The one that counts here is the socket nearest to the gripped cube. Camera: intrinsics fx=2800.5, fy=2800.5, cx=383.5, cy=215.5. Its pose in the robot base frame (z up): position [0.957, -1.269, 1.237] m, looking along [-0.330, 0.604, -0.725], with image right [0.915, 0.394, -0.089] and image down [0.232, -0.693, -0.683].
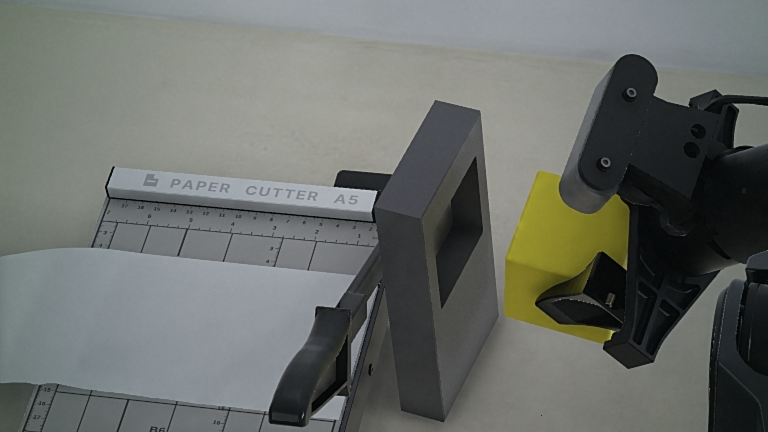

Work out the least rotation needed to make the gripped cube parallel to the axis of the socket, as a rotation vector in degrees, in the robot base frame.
[0, -7, -4]
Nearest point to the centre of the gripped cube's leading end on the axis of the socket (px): (516, 247)

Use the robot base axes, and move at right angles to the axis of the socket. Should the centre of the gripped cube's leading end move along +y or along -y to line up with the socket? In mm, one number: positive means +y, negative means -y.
-5.4

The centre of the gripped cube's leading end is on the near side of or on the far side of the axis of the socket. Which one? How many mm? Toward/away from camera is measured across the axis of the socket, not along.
Far side, 5.1 mm

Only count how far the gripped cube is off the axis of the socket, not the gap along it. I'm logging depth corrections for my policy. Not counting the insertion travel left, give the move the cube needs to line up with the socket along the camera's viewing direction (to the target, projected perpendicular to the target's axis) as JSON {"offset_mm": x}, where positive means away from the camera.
{"offset_mm": -5.1}

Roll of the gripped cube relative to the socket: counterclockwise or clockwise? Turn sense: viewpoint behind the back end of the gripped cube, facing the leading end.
Counterclockwise

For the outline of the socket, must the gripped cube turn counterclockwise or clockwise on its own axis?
Clockwise
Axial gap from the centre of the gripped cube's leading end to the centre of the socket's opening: 33.9 mm
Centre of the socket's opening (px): (458, 232)
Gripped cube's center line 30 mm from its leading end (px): (572, 257)
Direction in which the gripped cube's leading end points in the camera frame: [-0.95, -0.26, 0.19]
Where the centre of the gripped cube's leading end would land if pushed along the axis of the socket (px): (462, 228)

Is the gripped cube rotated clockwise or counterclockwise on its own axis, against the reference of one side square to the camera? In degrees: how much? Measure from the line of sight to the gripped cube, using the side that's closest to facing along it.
Clockwise, 31.5°

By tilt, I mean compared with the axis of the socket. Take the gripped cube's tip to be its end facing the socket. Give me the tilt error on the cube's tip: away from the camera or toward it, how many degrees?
Toward the camera, 8.1°

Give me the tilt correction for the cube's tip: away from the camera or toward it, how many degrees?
Away from the camera, 8.1°
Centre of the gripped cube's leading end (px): (520, 243)
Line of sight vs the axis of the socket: 72.3°

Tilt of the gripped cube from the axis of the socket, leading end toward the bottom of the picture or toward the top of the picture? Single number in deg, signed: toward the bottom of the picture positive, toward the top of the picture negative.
-1.3
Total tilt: 8.2°
